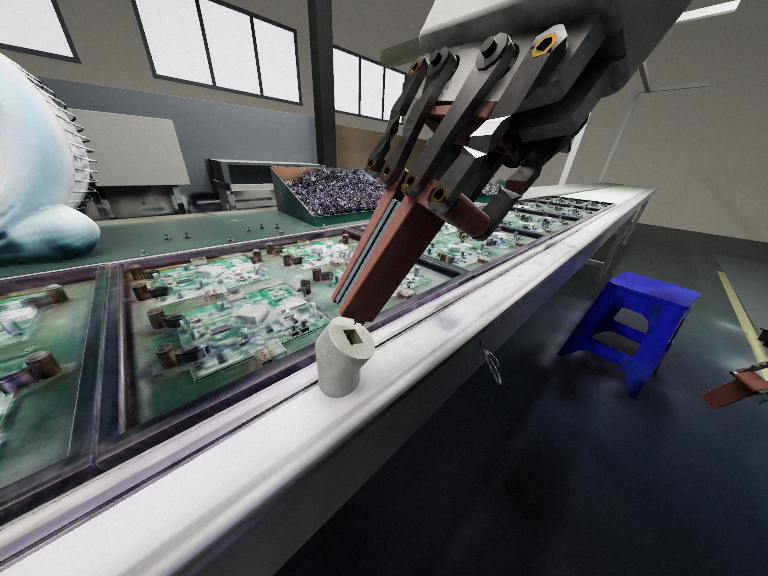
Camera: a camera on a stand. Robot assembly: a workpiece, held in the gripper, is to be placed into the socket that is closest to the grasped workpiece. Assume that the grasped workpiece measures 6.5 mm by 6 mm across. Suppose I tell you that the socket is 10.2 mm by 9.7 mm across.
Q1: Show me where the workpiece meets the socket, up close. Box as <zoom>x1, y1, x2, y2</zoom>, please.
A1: <zoom>320, 290, 420, 390</zoom>
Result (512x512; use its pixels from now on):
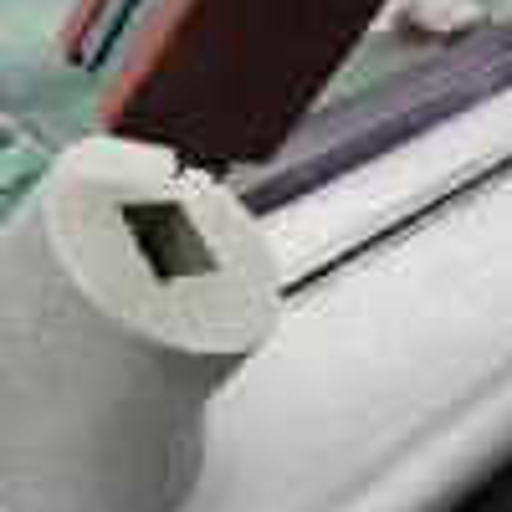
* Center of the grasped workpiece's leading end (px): (188, 163)
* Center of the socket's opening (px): (169, 238)
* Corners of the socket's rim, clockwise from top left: (116, 204), (179, 199), (222, 271), (158, 280)
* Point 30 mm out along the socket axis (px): (328, 50)
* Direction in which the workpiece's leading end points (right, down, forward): [-0.47, 0.82, 0.34]
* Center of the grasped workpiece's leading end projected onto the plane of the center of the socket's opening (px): (159, 199)
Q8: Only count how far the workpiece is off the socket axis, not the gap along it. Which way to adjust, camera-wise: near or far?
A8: Near.
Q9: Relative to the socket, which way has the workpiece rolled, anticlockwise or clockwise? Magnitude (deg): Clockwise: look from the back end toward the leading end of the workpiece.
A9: Can't tell exactly from this view: somewhere between 42 degrees clockwise and 8 degrees clockwise. A closer look or another angle would help.
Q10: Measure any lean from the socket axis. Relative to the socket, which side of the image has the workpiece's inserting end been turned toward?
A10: Right
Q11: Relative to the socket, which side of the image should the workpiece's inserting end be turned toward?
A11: Left
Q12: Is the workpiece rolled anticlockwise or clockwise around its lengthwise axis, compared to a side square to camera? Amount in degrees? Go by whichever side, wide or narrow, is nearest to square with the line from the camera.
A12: Unclear from this view: probably between 3 degrees anticlockwise and 36 degrees anticlockwise. A closer look or another angle would help.
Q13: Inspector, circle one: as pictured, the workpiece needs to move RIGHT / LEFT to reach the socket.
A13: Right
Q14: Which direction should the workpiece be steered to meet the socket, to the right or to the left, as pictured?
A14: It should be steered to the right.
